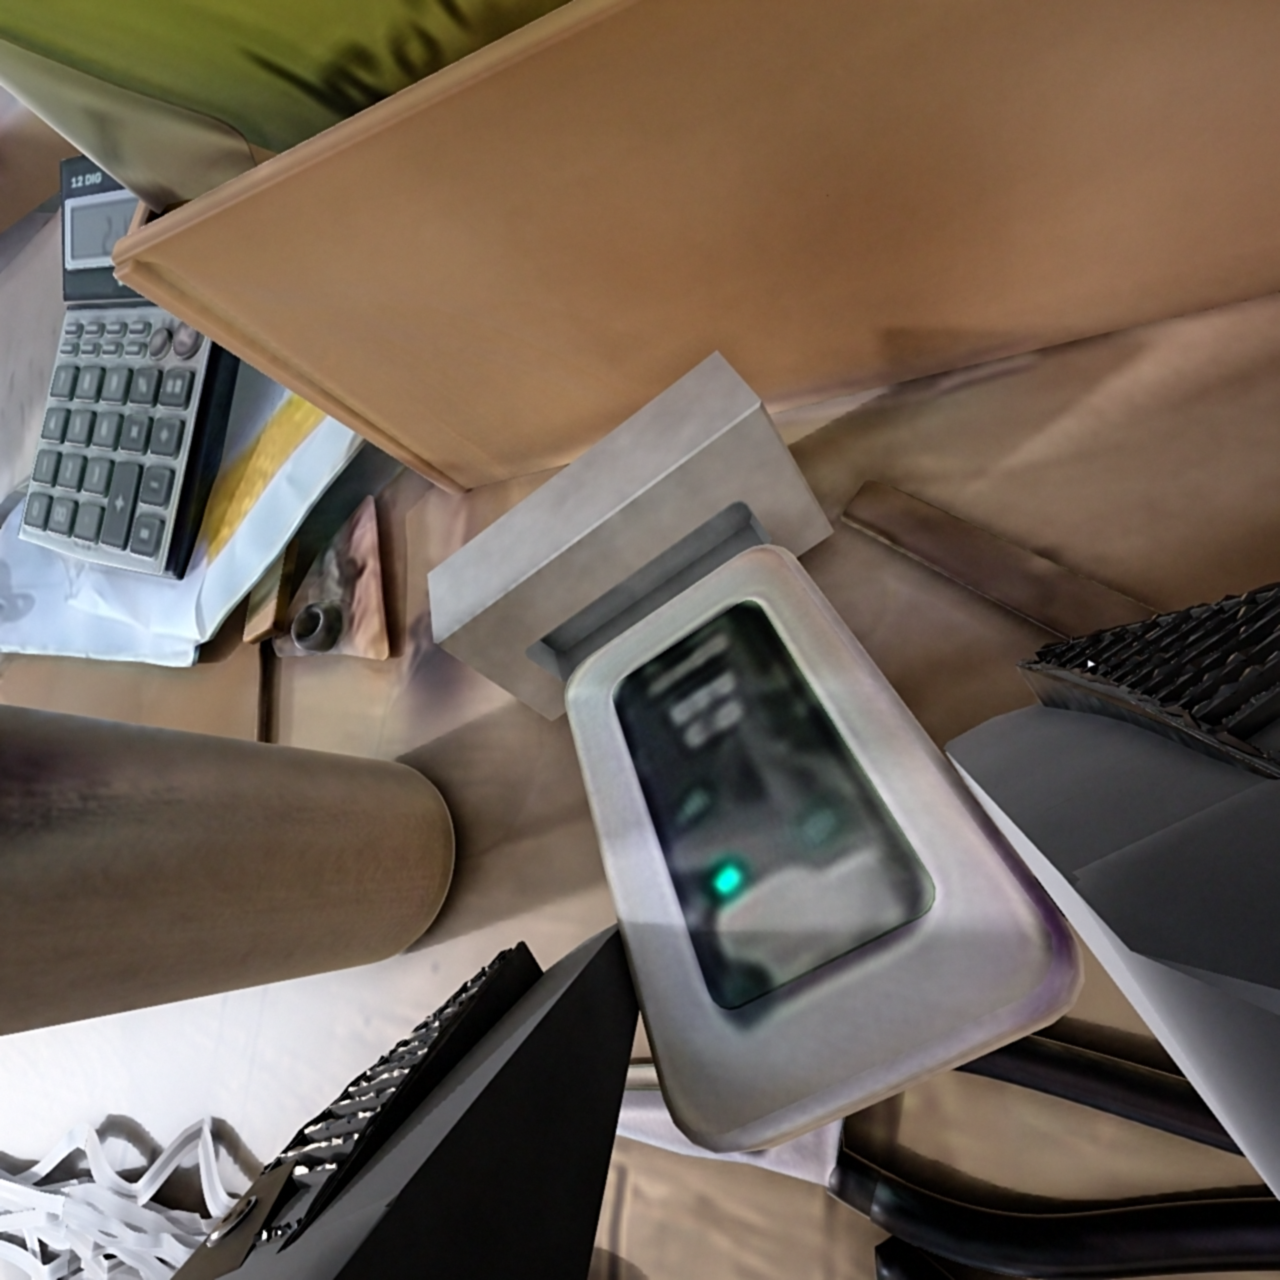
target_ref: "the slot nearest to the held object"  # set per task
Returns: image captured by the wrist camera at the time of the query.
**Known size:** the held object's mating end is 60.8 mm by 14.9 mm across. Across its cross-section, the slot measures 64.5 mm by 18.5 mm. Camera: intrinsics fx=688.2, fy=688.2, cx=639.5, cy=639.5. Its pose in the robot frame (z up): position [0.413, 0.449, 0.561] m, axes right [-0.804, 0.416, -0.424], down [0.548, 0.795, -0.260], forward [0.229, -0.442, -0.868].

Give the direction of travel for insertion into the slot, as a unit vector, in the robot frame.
[0.00, -0.95, -0.31]
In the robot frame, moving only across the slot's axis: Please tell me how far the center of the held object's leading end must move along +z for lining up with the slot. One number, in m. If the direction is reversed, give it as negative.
0.0010
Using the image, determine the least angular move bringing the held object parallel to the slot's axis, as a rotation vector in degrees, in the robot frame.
[-1, 0, 0]
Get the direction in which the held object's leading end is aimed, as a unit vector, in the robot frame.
[0.00, -0.95, -0.32]
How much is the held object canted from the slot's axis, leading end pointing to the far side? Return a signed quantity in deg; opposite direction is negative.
1
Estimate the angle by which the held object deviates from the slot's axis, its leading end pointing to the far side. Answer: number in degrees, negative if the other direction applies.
1
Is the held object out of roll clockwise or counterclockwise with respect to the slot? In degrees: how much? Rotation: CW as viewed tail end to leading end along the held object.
0 degrees
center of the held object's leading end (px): (673, 619)
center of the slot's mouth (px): (647, 598)
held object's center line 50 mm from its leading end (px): (755, 798)
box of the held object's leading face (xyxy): [570, 538, 778, 691]
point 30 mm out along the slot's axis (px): (686, 688)
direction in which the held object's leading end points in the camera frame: [-0.26, -0.67, 0.69]
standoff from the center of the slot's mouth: 0.0100 m
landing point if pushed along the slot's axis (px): (661, 592)
